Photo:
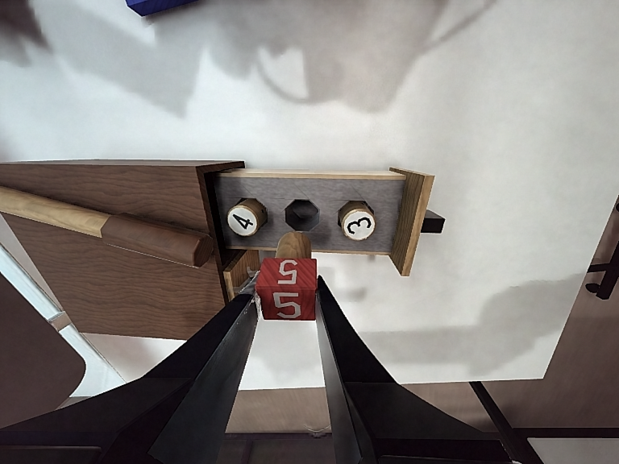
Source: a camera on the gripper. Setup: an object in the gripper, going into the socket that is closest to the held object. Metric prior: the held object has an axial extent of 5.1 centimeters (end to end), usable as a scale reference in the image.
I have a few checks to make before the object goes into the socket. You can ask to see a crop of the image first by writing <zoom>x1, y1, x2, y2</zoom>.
<zoom>200, 160, 360, 320</zoom>
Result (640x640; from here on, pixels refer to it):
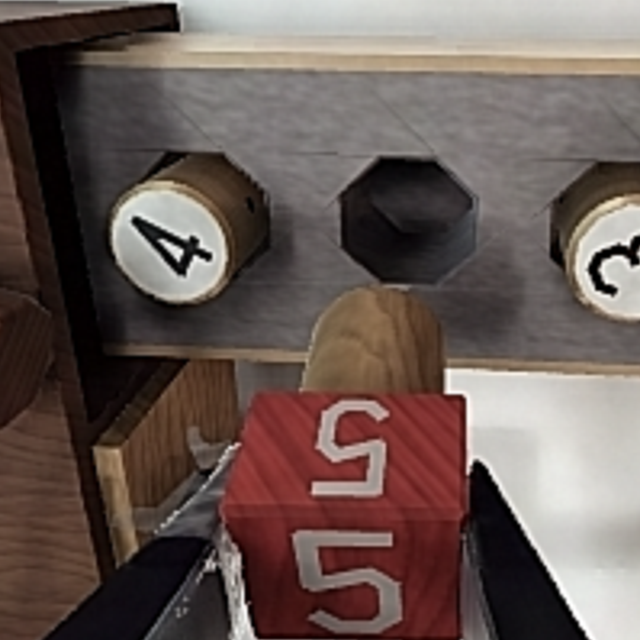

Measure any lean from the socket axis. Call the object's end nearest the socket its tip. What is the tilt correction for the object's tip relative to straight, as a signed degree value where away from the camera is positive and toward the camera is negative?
+12°

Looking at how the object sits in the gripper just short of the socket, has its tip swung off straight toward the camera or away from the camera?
Its tip has swung 12° toward the camera.

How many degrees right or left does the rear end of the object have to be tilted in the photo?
7° left.

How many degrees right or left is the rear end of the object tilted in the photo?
7° right.

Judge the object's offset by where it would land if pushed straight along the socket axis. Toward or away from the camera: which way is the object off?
Away from the camera
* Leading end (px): (381, 331)
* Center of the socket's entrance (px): (408, 224)
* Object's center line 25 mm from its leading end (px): (368, 434)
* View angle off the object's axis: 40°
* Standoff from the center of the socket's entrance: 26.4 mm
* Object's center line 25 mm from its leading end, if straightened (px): (358, 403)
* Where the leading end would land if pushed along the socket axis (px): (398, 277)
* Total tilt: 14°
